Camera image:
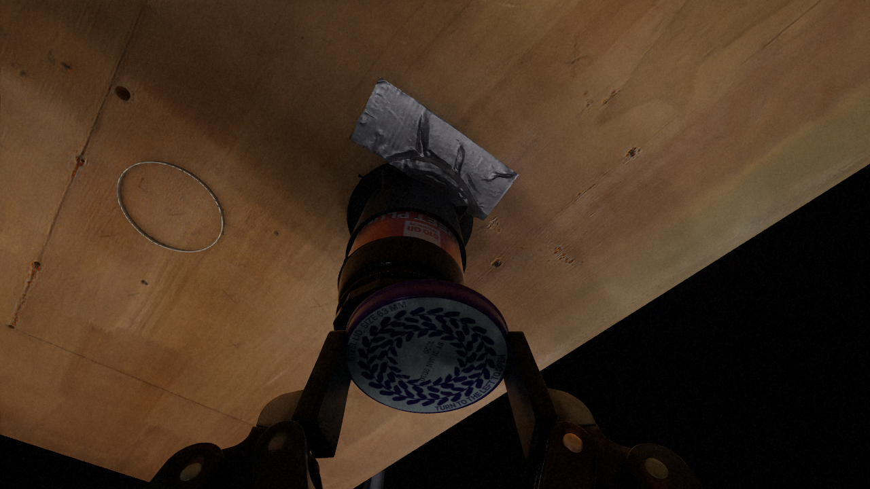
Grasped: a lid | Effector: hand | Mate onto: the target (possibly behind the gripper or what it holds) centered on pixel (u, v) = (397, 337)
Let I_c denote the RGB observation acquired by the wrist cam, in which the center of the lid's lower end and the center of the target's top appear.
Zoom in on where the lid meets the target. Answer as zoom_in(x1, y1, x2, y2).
zoom_in(260, 140, 580, 460)
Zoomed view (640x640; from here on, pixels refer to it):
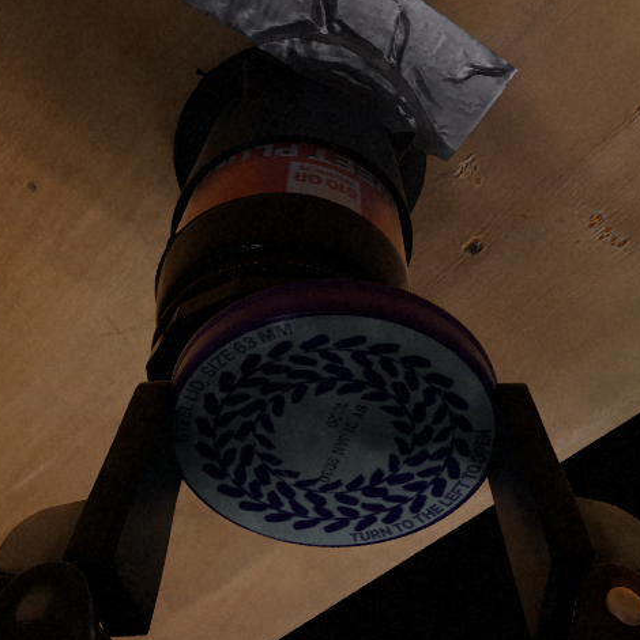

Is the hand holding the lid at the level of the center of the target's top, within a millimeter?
No

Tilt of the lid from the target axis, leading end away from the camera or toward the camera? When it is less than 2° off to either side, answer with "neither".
neither
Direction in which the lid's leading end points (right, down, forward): [-0.01, -0.46, 0.89]
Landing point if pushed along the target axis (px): (335, 364)
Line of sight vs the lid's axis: 46°
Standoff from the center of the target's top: 13.9 mm

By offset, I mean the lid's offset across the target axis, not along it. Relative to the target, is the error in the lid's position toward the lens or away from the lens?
Toward the lens

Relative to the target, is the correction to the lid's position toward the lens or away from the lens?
Away from the lens

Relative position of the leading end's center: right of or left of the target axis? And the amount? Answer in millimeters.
13.3 mm right
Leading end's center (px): (334, 411)
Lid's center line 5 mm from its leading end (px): (334, 431)
